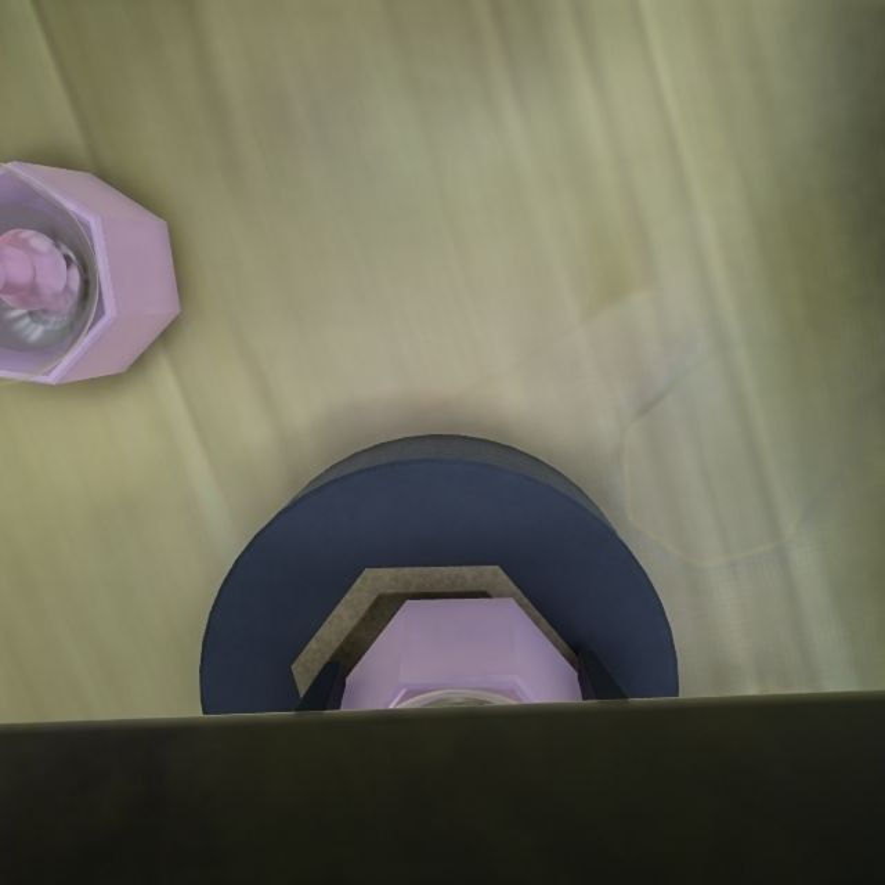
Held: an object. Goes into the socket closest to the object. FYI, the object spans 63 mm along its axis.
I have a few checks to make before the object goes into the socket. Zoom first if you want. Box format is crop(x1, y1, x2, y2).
crop(280, 380, 760, 860)
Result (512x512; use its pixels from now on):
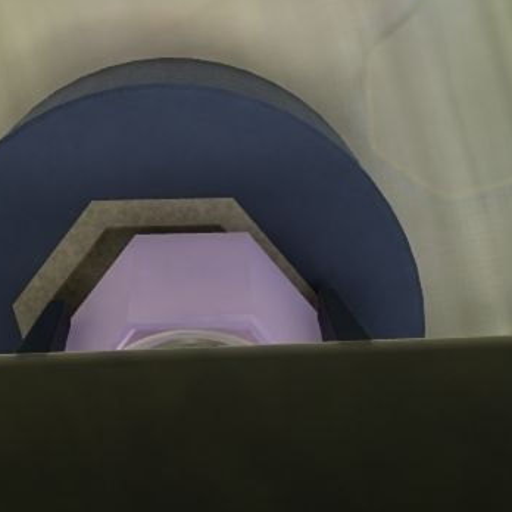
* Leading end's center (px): (194, 340)
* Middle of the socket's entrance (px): (167, 336)
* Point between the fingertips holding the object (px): (193, 314)
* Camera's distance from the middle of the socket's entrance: 16.6 cm
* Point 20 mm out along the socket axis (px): (162, 392)
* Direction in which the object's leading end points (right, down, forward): [0.02, -0.14, 0.99]
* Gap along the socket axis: 1.0 mm
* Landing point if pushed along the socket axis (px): (194, 337)
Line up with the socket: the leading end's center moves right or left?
Left
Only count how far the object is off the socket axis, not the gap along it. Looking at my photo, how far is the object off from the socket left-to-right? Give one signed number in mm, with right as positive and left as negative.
+5.6 mm
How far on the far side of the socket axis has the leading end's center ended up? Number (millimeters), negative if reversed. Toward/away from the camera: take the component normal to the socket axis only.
0.0
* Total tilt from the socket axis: 1 degree
